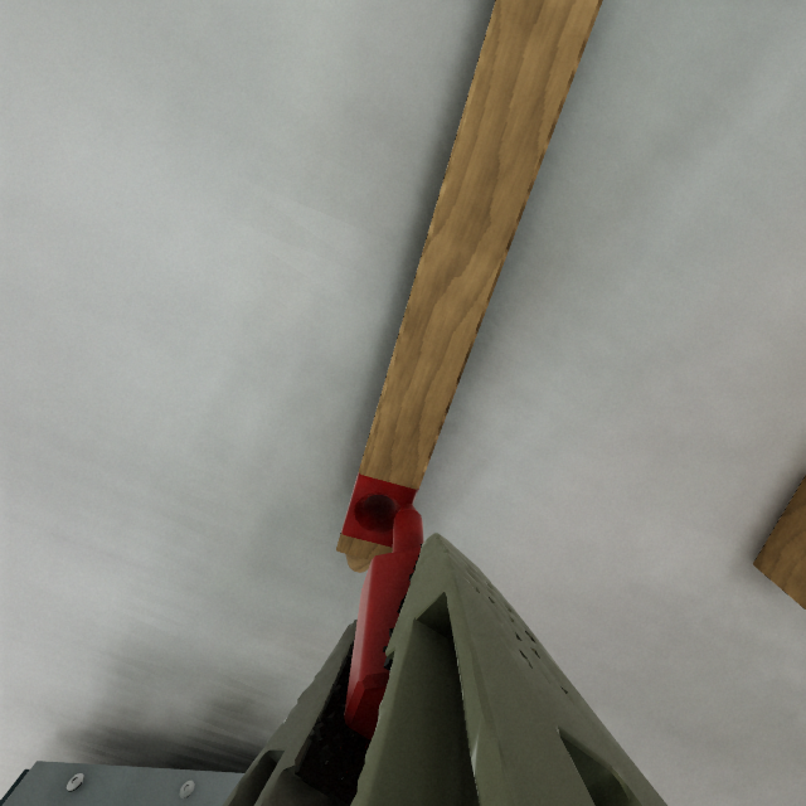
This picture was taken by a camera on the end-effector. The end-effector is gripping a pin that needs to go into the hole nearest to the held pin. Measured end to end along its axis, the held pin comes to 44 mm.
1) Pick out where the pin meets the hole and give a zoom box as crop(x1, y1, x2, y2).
crop(330, 460, 510, 640)
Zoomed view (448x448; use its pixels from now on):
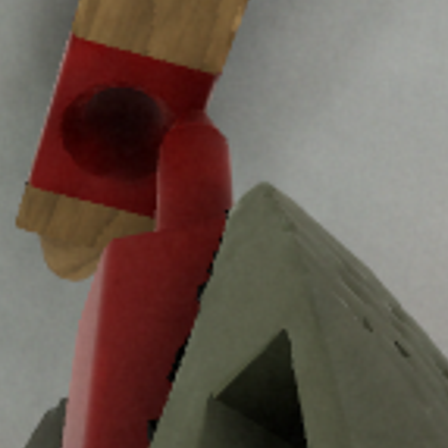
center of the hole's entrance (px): [120, 132]
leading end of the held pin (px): [194, 119]
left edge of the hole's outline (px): [65, 127]
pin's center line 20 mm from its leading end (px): [196, 279]
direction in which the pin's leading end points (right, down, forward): [0.00, -0.35, 0.94]
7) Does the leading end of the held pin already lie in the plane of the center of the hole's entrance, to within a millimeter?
yes
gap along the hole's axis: 0.5 mm
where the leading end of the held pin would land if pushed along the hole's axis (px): [194, 116]
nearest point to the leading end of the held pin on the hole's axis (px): [120, 135]
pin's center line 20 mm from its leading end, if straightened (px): [189, 279]
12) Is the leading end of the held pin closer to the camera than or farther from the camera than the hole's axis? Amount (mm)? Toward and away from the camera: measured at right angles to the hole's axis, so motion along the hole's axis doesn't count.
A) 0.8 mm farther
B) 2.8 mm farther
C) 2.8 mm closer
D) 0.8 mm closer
C
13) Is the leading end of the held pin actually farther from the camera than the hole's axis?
no
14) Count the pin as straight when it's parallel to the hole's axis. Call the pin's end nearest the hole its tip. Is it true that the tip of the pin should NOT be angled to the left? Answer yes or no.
yes
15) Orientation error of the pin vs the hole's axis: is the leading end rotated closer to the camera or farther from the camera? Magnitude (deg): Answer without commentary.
0°
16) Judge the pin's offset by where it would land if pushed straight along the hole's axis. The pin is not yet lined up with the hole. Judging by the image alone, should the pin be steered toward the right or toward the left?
Toward the left
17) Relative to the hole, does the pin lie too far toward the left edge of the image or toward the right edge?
It lies too far toward the right edge.
